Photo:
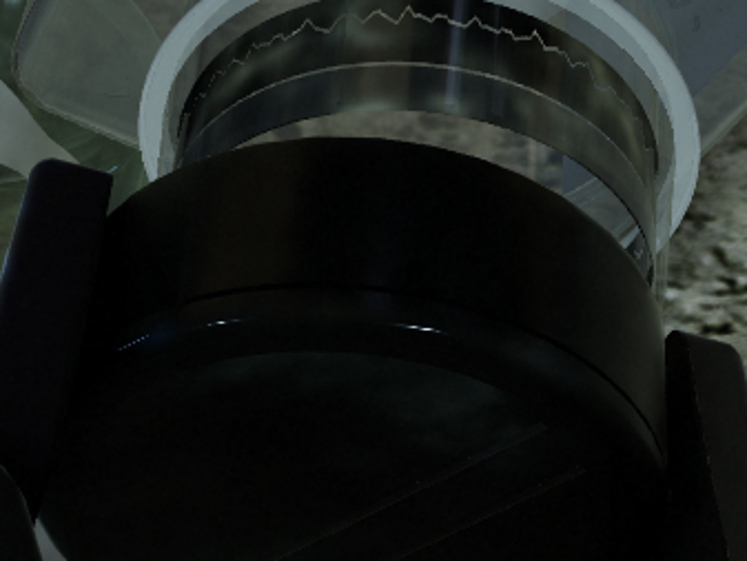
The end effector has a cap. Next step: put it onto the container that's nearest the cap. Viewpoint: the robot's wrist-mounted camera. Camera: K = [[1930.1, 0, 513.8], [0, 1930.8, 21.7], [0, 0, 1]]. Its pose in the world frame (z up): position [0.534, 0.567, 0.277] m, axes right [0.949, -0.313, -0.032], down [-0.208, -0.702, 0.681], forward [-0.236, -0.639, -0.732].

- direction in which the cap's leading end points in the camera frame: [0.04, -0.68, 0.73]
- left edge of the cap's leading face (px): (69, 308)
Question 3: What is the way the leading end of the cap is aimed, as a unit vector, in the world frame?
[0.00, 0.00, -1.00]
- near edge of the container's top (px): (427, 99)
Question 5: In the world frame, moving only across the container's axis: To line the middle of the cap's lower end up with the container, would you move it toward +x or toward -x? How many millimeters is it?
4 mm +x
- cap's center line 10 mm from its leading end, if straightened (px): (357, 428)
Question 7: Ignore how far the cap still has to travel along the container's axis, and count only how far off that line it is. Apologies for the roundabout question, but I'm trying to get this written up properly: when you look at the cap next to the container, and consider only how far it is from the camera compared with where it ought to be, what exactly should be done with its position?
Move it closer to the camera
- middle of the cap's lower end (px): (367, 338)
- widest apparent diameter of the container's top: 520 px
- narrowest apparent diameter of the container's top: 332 px
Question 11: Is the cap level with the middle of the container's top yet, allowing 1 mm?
no
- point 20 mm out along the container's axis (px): (390, 463)
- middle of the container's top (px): (407, 281)
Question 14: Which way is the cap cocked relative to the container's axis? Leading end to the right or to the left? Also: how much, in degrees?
0°
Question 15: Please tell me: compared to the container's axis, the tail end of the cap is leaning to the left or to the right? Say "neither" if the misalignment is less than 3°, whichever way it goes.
neither
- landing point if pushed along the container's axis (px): (372, 293)
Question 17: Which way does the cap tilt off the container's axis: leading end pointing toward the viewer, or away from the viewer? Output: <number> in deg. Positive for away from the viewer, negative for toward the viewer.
0
